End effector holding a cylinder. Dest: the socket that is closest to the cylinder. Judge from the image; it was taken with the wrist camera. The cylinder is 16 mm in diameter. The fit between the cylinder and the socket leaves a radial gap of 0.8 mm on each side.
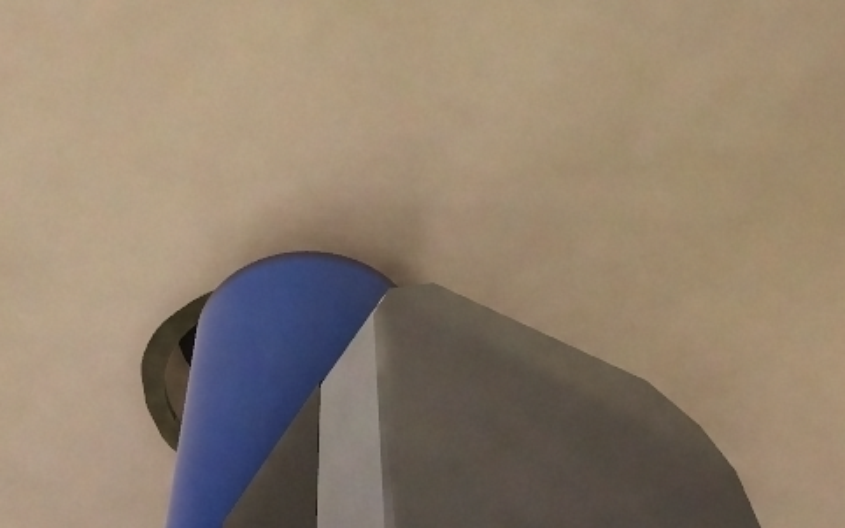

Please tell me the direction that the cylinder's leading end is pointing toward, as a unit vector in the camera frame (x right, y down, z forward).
[0.05, -0.51, 0.86]
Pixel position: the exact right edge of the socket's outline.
[386, 399]
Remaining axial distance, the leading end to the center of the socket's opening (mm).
5.6 mm
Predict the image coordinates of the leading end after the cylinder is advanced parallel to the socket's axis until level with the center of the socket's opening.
[310, 293]
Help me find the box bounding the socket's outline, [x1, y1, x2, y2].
[164, 301, 386, 474]
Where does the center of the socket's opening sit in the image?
[274, 391]
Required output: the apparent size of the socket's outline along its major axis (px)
223 px
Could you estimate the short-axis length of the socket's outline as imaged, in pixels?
171 px
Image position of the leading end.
[308, 339]
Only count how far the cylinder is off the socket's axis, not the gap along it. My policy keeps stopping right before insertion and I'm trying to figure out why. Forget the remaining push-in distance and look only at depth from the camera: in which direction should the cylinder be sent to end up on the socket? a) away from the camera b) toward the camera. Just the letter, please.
a
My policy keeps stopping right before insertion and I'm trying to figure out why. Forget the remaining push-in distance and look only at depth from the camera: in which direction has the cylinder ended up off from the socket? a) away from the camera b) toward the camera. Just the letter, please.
b
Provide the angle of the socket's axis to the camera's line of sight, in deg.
40.7 deg
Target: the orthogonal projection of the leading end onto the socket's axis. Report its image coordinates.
[270, 441]
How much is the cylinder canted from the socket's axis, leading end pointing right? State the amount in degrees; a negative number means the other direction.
-0.7
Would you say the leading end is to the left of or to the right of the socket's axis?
right
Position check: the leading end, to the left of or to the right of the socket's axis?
right
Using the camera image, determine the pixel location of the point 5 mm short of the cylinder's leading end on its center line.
[307, 386]
